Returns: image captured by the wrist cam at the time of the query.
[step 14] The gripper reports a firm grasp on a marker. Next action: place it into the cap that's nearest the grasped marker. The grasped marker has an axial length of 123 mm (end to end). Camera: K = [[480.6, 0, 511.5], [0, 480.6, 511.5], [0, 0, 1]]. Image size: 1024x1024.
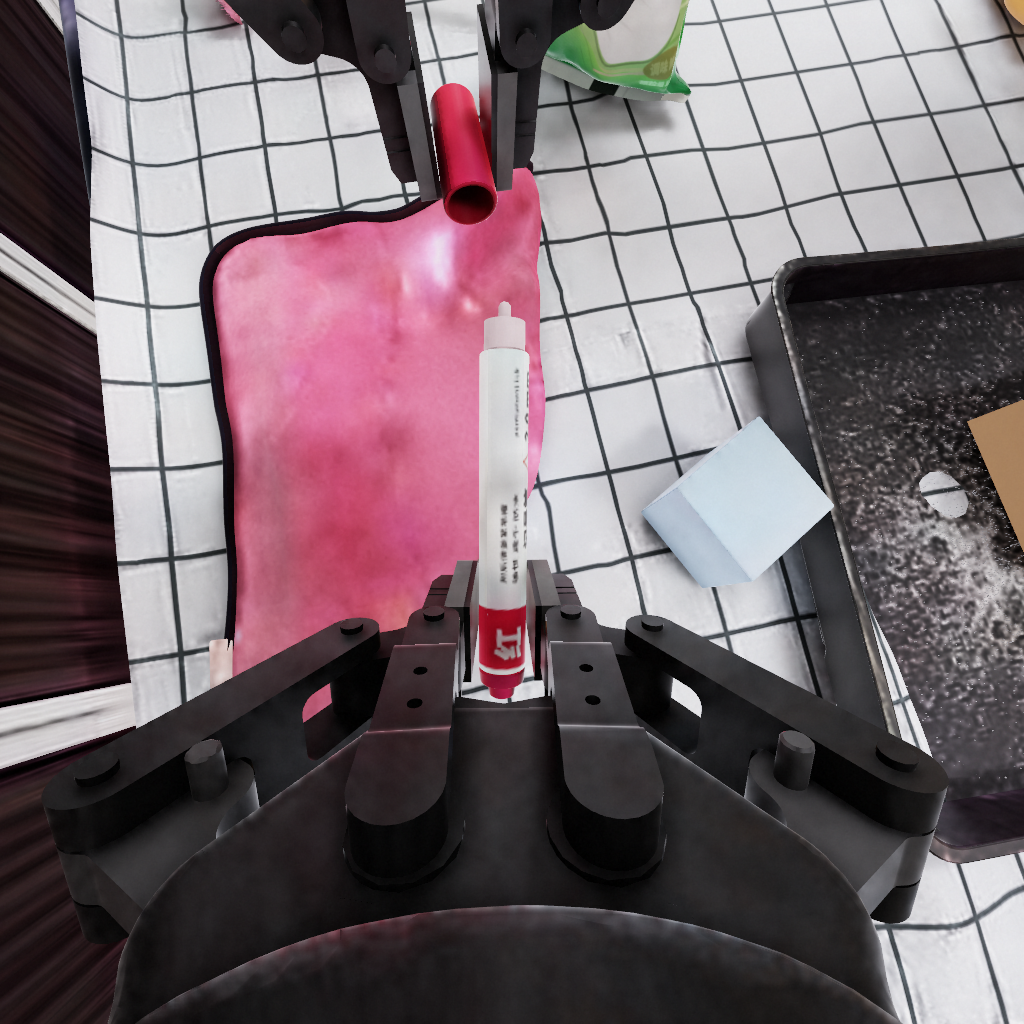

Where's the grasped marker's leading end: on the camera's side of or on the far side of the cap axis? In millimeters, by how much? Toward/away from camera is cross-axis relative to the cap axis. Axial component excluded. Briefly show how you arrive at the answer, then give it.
Leading end at (504, 301), cap at (471, 204)
Gap along the axis ≈ 30.0 mm
Pushed straight in, it lands at (488, 215)
Its miss has a component of 13.9 px away from the camera
Scale that way ≈ 2.58 px/mm
Offset = 13.9 / 2.58 = 5.4 mm
Answer: 5.4 mm to the far side
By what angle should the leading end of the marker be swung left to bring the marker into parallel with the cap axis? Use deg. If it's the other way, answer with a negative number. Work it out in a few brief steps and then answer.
Leading end at (504, 301)
50 mm back along its center line: (503, 468)
If it were straight, that would be at (535, 460)
The difference has a component of 33.9 px left
At about 3.37 px/mm, that's 33.9 / 3.37 = 10.1 mm
Its tail end leans asin(10.1 / 50) = 12° that way, so its leading end points right
Answer: +12
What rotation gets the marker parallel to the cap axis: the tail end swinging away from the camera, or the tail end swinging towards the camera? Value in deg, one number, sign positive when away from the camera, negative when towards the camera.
-15
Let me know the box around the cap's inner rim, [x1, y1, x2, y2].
[448, 185, 493, 223]
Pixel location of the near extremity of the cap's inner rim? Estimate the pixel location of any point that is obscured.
(466, 185)
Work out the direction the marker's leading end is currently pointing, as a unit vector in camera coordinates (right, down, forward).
[0.01, -1.00, -0.10]
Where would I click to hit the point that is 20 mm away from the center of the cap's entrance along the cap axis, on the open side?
(482, 263)
